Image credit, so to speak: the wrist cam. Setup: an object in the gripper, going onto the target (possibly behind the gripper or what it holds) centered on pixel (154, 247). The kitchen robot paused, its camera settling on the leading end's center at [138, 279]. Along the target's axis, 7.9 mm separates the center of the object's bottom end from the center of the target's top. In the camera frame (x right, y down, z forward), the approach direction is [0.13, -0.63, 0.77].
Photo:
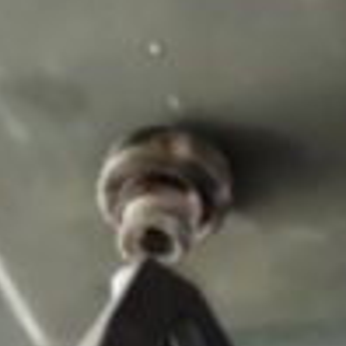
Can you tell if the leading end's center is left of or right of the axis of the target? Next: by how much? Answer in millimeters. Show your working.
Leading end at [138, 279], target at [154, 247]
Gap along the axis ≈ 7.9 mm
Pushed straight on, it lands at [145, 253]
Its miss has a component of 7.5 px left
Scale that way ≈ 4.67 px/mm
Offset = 7.5 / 4.67 = 1.6 mm
Answer: left, 1.6 mm
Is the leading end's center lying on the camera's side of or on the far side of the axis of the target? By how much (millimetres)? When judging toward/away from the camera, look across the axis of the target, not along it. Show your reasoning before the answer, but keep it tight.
Leading end at [138, 279], target at [154, 247]
Gap along the axis ≈ 7.9 mm
Pushed straight on, it lands at [145, 253]
Its miss has a component of 7.4 px away from the camera
Scale that way ≈ 3.35 px/mm
Offset = 7.4 / 3.35 = 2.2 mm
Answer: far side, 2.2 mm
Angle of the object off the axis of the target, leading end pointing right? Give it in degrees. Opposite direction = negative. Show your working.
Leading end at [138, 279]
10 mm back along its center line: [145, 317]
If it were straight, that would be at [130, 315]
The difference has a component of 14.8 px right
At about 5.05 px/mm, that's 14.8 / 5.05 = 2.9 mm
Its back end leans asin(2.9 / 10) = 17° that way, so its leading end points left
Answer: -17
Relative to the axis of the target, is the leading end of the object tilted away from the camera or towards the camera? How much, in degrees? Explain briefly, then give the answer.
Leading end at [138, 279]
10 mm back along its center line: [145, 317]
If it were straight, that would be at [130, 315]
The difference has a component of 0.2 px away from the camera
At about 3.35 px/mm, that's 0.2 / 3.35 = 0.1 mm
Its back end leans asin(0.1 / 10) = 1° that way, so its leading end points towards the camera
Answer: towards, 1°
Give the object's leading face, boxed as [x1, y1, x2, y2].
[111, 260, 166, 297]
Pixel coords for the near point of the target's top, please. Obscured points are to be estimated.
[160, 220]
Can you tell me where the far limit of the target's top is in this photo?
[148, 273]
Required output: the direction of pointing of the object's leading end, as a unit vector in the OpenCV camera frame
[-0.16, -0.67, 0.72]
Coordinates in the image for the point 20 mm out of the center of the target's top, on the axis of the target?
[138, 317]
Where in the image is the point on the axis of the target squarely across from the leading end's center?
[148, 273]
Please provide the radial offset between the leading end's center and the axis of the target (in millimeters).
2.7 mm
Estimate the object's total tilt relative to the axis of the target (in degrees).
17°
